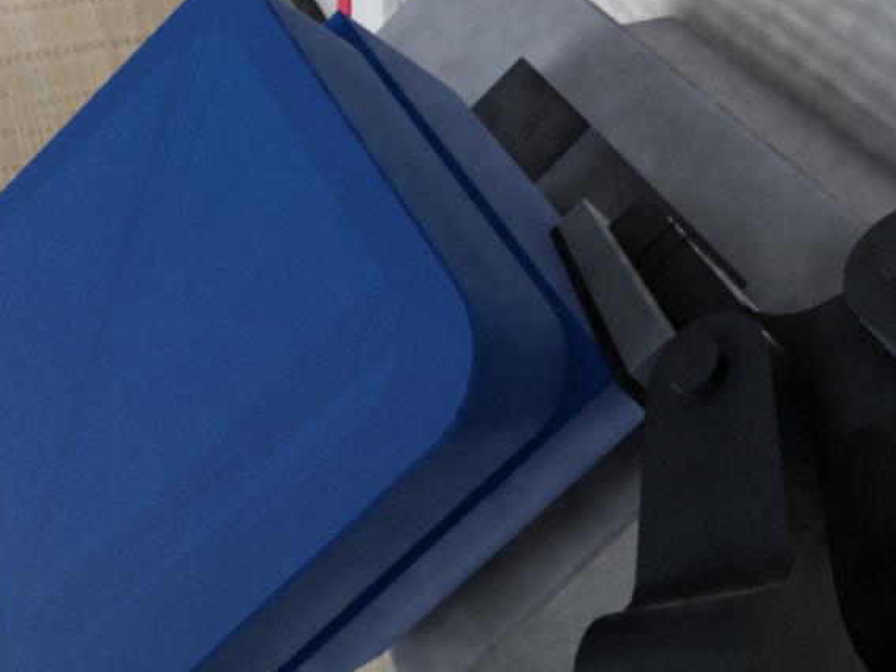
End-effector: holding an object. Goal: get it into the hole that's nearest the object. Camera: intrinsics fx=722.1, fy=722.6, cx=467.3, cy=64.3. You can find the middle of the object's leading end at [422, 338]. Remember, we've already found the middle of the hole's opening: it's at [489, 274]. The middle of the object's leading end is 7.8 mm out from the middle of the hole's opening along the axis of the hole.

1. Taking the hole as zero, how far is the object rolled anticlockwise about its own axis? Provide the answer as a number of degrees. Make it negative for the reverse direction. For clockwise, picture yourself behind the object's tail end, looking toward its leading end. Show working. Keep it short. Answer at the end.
Across its leading end, its midline runs from [339, 202] to [532, 520]
Matched to the hole, that would run from [337, 205] to [536, 516]
So it's rolled about 1° clockwise
=> -1
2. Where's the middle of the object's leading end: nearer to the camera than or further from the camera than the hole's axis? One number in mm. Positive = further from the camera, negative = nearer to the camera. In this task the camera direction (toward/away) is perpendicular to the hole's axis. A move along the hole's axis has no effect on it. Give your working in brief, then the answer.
Leading end at [422, 338], hole at [489, 274]
Gap along the axis ≈ 7.8 mm
Pushed straight in, it lands at [448, 347]
Its miss has a component of 13.4 px further from the camera
Scale that way ≈ 4.59 px/mm
Offset = 13.4 / 4.59 = 2.9 mm
=> 2.9
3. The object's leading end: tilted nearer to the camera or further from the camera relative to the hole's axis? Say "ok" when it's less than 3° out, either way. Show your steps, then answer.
Leading end at [422, 338]
50 mm back along its center line: [199, 319]
If it were straight, that would be at [177, 257]
The difference has a component of 41.0 px nearer to the camera
At about 4.99 px/mm, that's 41.0 / 4.99 = 8.2 mm
Its tail end leans asin(8.2 / 50) = 9° that way, so its leading end points further from the camera
=> further
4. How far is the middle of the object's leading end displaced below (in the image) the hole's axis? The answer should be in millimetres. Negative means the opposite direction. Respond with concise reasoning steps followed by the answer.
Leading end at [422, 338], hole at [489, 274]
Gap along the axis ≈ 7.8 mm
Pushed straight in, it lands at [448, 347]
Its miss has a component of 83.0 px toward the bottom of the picture
Scale that way ≈ 5.89 px/mm
Offset = 83.0 / 5.89 = 14.1 mm
=> 14.1
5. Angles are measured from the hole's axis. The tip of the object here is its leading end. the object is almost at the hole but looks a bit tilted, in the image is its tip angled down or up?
its tip is angled up.
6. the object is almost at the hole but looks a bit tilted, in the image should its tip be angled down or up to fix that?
its tip should be angled down.
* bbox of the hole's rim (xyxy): [313, 55, 749, 574]
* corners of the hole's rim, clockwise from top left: [522, 55], [749, 283], [444, 574], [313, 268]
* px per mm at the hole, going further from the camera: 4.6
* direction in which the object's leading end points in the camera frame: [0.45, 0.35, 0.82]
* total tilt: 11°
